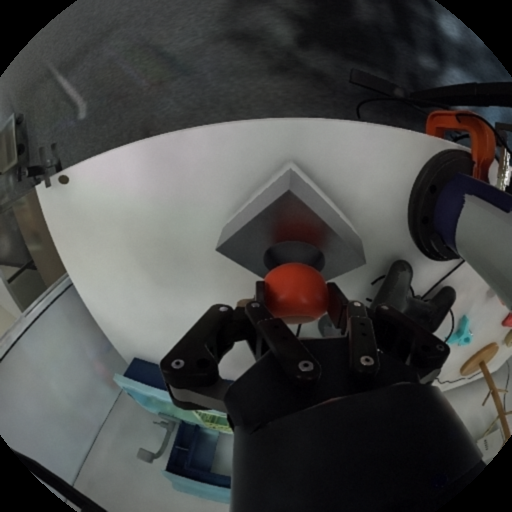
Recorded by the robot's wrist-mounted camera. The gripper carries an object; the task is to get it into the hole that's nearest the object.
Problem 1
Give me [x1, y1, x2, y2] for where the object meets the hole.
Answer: [210, 210, 350, 350]
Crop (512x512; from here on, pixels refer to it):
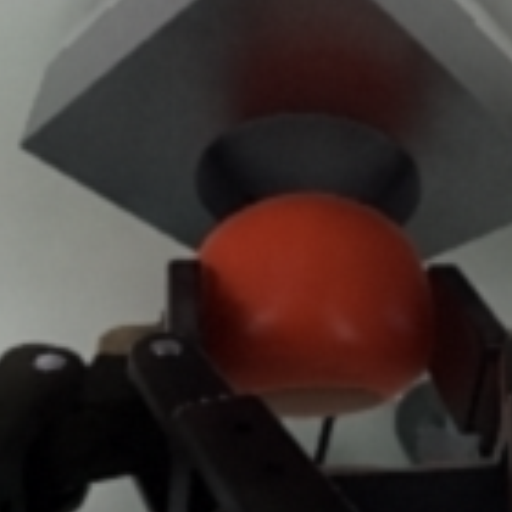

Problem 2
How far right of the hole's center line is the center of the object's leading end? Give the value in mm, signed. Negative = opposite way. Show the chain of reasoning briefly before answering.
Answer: Leading end at x=302, y=222, hole at x=307, y=191
Gap along the axis ≈ 9.5 mm
Pushed straight in, it lands at x=305, y=190
Its miss has a component of 2.8 px left
Scale that way ≈ 4.07 px/mm
Offset = 2.8 / 4.07 = 0.7 mm
=> -0.7

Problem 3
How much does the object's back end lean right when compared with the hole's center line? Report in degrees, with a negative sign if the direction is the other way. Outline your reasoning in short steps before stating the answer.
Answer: Leading end at x=302, y=222
30 mm back along its center line: x=308, y=343
If it were straight, that would be at x=294, y=335
The difference has a component of 14.7 px right
At about 4.54 px/mm, that's 14.7 / 4.54 = 3.2 mm
Its back end leans asin(3.2 / 30) = 6° that way, so its leading end points left
=> 6

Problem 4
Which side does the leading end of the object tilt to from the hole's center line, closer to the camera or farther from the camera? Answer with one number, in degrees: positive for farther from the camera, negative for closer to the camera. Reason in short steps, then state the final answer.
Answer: Leading end at x=302, y=222
30 mm back along its center line: x=308, y=343
If it were straight, that would be at x=294, y=335
The difference has a component of 9.1 px farther from the camera
At about 2.03 px/mm, that's 9.1 / 2.03 = 4.5 mm
Its back end leans asin(4.5 / 30) = 9° that way, so its leading end points closer to the camera
=> -9
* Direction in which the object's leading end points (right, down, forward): [0.03, -0.86, 0.50]
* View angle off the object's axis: 64°
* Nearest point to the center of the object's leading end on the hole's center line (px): x=305, y=222
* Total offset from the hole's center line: 0.7 mm
